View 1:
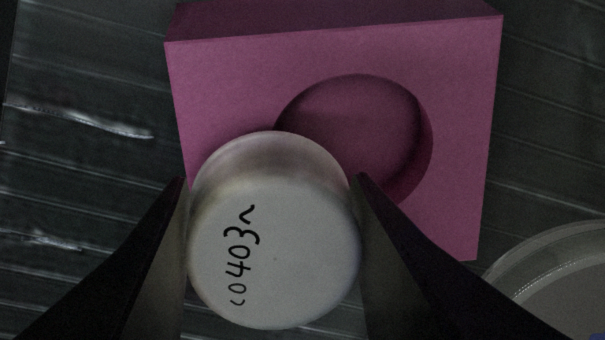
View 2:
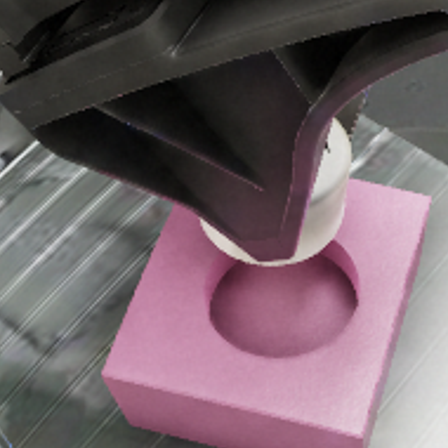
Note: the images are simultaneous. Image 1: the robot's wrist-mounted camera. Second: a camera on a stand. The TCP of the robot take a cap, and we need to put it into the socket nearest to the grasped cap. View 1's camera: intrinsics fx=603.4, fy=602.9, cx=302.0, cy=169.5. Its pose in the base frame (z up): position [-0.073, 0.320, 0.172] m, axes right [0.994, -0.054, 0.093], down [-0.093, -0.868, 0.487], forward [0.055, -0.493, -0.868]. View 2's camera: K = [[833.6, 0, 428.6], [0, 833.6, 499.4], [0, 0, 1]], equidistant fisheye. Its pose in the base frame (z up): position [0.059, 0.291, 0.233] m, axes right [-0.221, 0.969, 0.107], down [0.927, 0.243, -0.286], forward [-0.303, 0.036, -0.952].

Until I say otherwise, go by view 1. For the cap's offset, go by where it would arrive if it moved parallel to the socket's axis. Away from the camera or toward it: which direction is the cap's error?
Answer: Away from the camera.
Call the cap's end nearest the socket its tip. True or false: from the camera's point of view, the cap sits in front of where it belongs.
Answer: False
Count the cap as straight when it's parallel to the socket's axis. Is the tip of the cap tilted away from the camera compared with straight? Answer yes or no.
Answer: yes
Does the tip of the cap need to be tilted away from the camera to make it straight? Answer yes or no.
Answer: no
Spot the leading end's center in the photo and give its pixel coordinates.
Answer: (271, 206)
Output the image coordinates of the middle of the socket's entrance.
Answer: (350, 152)
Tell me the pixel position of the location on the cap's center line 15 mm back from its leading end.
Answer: (273, 235)
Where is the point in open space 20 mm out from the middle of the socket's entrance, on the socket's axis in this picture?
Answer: (365, 193)
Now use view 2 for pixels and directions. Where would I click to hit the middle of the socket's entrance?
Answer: (281, 288)
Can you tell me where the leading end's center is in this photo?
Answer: (271, 204)
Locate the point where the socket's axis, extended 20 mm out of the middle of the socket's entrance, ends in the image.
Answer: (277, 247)
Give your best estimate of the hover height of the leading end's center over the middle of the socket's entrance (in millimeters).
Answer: 6.8
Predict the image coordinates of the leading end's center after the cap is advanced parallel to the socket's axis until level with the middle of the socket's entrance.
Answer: (272, 218)
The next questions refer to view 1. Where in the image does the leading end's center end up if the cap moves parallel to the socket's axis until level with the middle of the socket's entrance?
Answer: (269, 192)
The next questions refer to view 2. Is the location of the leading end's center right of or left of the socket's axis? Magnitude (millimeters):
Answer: 0.6 mm left
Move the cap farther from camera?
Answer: No
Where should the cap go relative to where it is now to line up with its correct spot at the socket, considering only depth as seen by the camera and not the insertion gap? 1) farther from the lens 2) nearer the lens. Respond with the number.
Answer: 2
